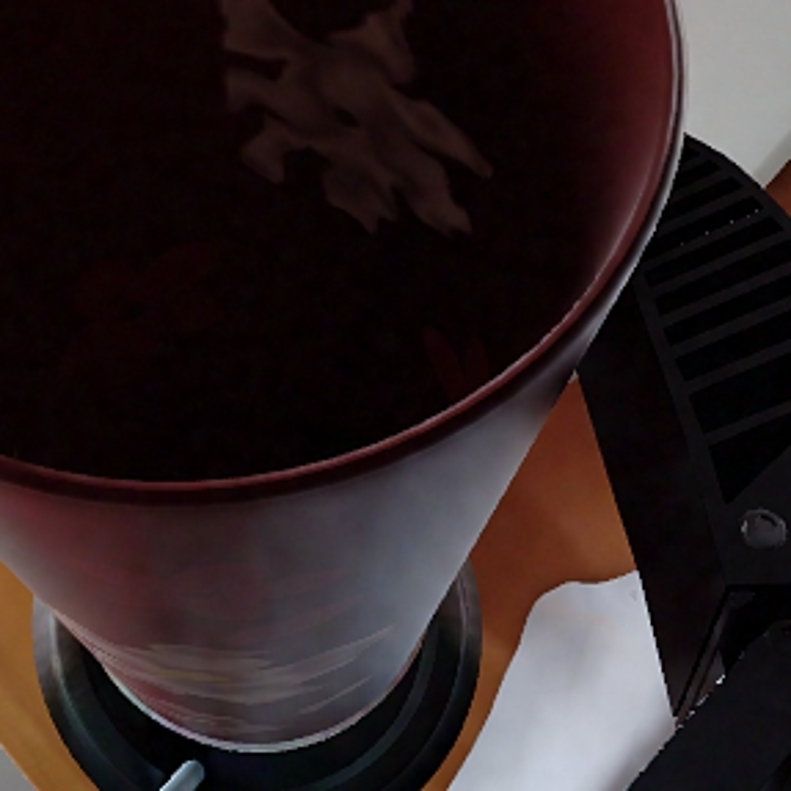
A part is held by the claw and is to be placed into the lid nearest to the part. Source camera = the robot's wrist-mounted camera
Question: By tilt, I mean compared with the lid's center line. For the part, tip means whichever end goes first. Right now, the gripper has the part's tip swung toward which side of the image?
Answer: Right

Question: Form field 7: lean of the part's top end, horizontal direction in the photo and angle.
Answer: Left, 4°

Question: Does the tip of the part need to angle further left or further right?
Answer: Further left

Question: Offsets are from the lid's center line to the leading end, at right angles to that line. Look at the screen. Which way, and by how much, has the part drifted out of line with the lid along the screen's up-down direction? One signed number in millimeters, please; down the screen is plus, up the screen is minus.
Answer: -4.1 mm

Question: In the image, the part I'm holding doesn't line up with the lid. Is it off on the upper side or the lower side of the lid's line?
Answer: upper

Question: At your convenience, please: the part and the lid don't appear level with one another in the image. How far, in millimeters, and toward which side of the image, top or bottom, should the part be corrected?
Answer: Toward the bottom, 4.1 mm

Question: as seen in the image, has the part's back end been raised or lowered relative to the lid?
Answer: it's been raised.
